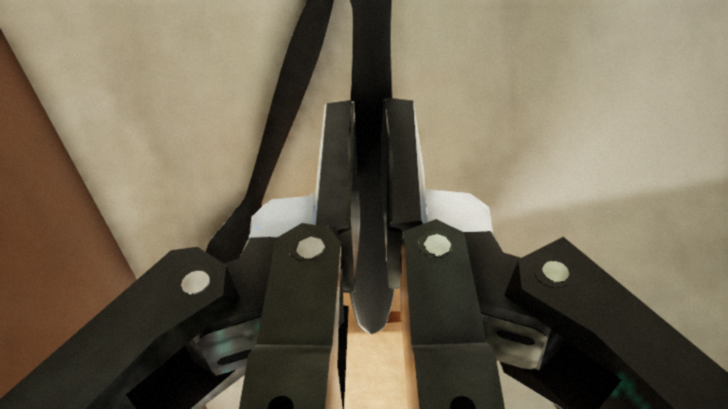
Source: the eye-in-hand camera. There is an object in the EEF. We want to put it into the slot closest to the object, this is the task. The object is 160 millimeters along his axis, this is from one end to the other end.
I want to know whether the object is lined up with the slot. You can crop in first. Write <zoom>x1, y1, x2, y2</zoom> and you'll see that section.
<zoom>270, 209, 470, 409</zoom>
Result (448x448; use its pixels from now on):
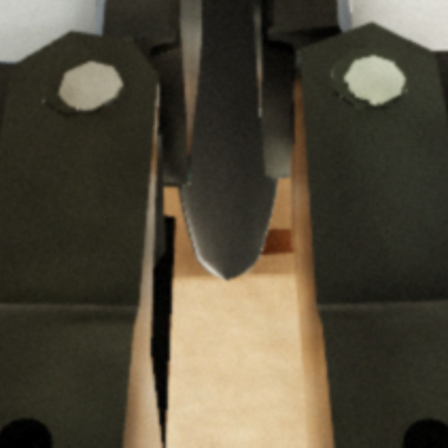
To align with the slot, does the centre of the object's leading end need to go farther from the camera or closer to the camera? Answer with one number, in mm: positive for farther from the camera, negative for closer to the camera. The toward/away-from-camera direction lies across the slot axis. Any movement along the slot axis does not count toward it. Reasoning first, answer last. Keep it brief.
Leading end at x=227, y=273, slot at x=259, y=241
Gap along the axis ≈ 2.2 mm
Pushed straight in, it lands at x=228, y=285
Its miss has a component of 43.2 px closer to the camera
Scale that way ≈ 5.38 px/mm
Offset = 43.2 / 5.38 = 8.0 mm
Final answer: 8.0
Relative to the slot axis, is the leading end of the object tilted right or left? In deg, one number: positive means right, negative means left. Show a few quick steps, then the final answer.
Leading end at x=227, y=273
30 mm back along its center line: x=225, y=88
If it were straight, that would be at x=220, y=88
The difference has a component of 5.0 px right
At about 8.51 px/mm, that's 5.0 / 8.51 = 0.6 mm
Its rear end leans asin(0.6 / 30) = 1° that way, so its leading end points left
Final answer: -1
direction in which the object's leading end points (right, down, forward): [0.02, 0.84, 0.55]
